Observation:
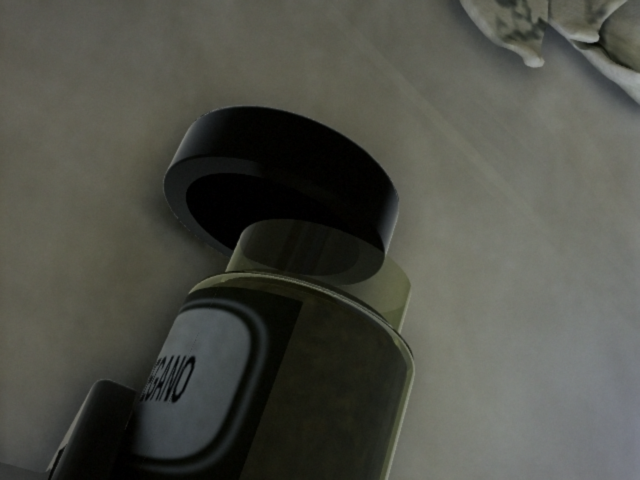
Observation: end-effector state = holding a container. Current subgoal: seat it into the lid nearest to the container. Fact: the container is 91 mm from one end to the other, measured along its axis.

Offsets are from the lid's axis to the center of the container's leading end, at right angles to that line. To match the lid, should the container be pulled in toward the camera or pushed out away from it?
Pulled in
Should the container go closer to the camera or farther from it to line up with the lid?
Closer
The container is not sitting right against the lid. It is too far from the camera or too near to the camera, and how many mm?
Too far from the camera, by 2.5 mm.
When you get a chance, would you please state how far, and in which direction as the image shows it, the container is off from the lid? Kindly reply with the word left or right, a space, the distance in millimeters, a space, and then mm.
right 12.2 mm
